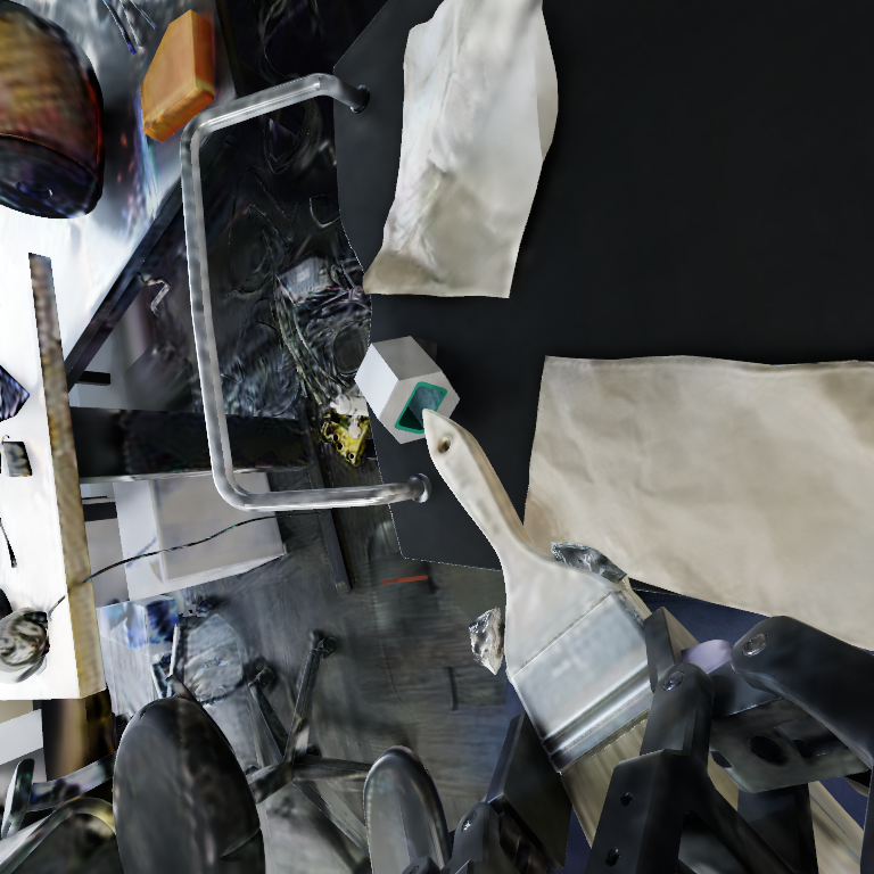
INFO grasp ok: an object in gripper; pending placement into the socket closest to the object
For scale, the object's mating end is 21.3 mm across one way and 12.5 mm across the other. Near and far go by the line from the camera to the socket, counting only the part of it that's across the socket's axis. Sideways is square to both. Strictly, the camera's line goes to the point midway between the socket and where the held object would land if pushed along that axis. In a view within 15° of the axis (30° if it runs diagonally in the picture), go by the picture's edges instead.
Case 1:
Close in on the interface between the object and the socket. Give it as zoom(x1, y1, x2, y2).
zoom(360, 340, 560, 540)
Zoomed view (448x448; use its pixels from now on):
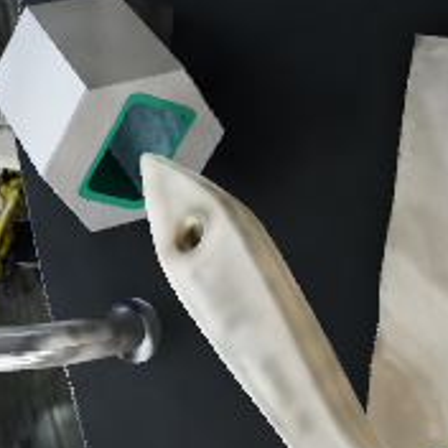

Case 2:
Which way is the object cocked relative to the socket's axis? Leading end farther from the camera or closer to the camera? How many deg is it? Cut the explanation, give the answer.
Closer, 1°

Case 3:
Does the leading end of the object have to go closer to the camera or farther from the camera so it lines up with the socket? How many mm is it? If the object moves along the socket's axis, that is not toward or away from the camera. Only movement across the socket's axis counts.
Farther, 4 mm

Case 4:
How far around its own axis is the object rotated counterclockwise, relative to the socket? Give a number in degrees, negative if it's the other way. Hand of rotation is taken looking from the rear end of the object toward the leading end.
-10

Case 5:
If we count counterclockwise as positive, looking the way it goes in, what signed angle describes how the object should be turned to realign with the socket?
10°

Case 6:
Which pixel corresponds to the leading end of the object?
[159, 162]

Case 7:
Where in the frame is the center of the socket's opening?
[137, 153]

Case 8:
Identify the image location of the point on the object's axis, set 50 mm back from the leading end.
[251, 306]

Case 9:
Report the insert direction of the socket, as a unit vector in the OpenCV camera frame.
[-0.42, -0.57, 0.70]

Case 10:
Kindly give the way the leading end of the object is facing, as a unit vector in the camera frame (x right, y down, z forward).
[-0.38, -0.61, 0.69]

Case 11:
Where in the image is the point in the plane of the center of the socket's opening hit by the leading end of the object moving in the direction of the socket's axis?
[139, 135]

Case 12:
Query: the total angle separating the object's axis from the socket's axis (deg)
3°
